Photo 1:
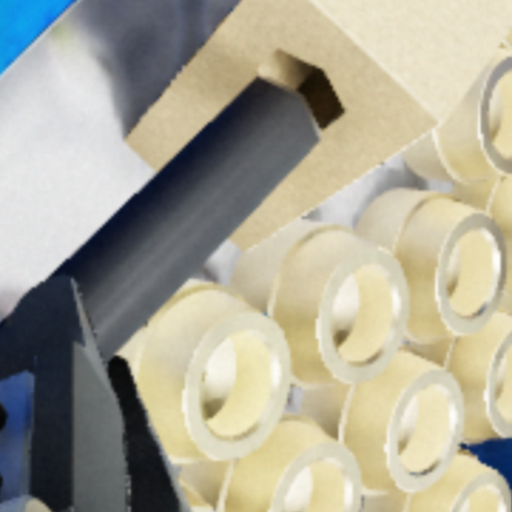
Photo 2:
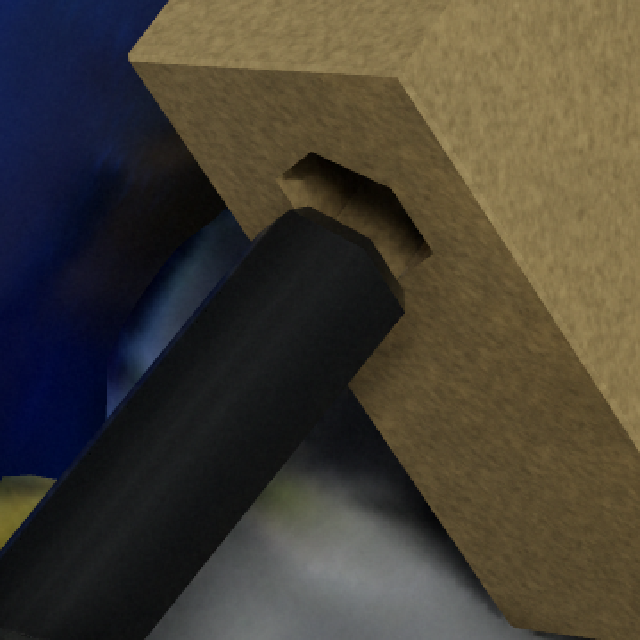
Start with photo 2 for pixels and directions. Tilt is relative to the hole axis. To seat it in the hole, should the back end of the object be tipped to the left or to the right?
right

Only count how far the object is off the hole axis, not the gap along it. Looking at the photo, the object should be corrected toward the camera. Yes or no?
Yes

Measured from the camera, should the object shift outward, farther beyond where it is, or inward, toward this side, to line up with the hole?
Inward

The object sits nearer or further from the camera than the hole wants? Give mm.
Further, 0.7 mm.

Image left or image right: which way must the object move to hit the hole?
Image left

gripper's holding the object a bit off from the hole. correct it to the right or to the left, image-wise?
to the left

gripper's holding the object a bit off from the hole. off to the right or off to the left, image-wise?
to the right

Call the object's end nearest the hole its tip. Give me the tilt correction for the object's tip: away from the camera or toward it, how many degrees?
Away from the camera, 2°

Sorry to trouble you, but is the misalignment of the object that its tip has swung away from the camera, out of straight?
No
